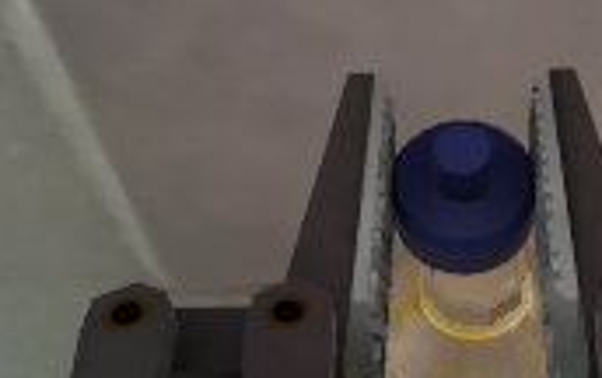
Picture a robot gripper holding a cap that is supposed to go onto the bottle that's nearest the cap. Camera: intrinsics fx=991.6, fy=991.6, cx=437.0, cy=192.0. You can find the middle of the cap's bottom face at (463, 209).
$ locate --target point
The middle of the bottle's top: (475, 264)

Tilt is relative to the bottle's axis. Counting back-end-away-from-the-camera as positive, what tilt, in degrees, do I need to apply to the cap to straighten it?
6 degrees
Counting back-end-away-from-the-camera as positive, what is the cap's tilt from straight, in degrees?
-6 degrees
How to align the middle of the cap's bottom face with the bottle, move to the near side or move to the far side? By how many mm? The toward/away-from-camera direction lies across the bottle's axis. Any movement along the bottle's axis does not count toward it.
Near side, 2.9 mm
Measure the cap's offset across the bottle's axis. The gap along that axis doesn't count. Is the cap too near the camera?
No
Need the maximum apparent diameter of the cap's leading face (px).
142 px
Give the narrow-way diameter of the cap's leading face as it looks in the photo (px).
127 px
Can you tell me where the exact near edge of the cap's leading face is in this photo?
(463, 275)
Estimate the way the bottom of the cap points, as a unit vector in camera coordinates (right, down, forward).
[0.04, 0.45, 0.89]
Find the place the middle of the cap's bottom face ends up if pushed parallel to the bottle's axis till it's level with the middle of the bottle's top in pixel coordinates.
(463, 250)
